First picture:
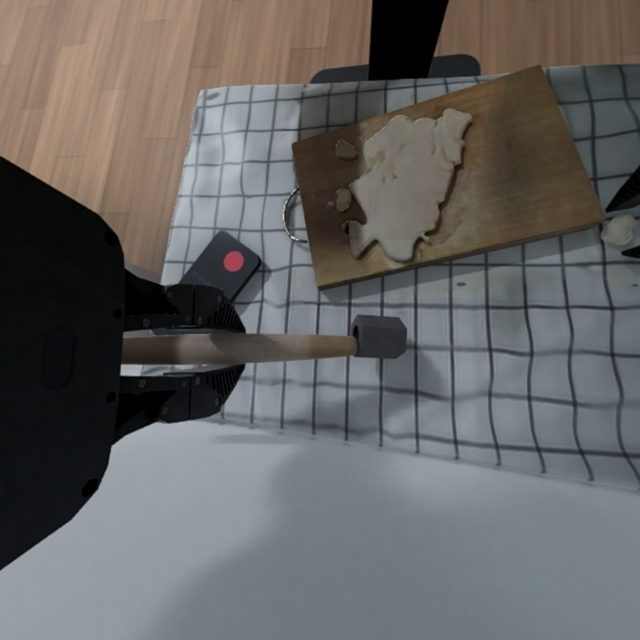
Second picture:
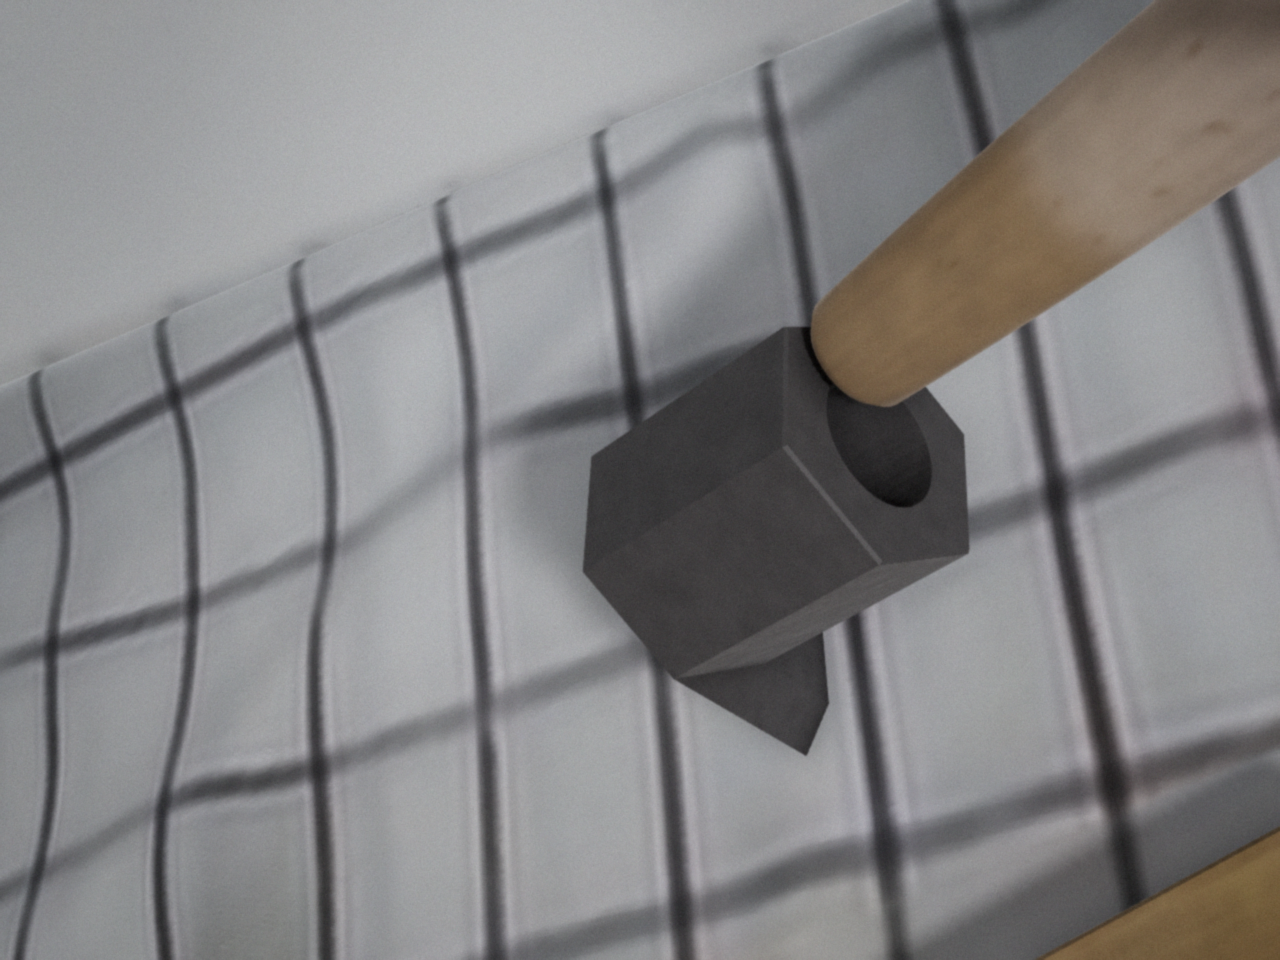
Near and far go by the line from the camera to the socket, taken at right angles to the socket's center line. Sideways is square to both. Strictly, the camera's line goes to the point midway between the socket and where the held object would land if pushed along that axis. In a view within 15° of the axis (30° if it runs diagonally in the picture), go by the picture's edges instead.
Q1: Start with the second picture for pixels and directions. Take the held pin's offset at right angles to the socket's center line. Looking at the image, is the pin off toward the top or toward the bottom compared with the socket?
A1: It's off toward the top of the image.

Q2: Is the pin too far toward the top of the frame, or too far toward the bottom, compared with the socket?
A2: Too far toward the top

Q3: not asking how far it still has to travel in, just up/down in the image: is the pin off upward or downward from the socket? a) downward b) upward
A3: b

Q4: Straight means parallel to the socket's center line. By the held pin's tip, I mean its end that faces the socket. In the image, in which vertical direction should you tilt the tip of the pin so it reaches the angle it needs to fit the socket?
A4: Up
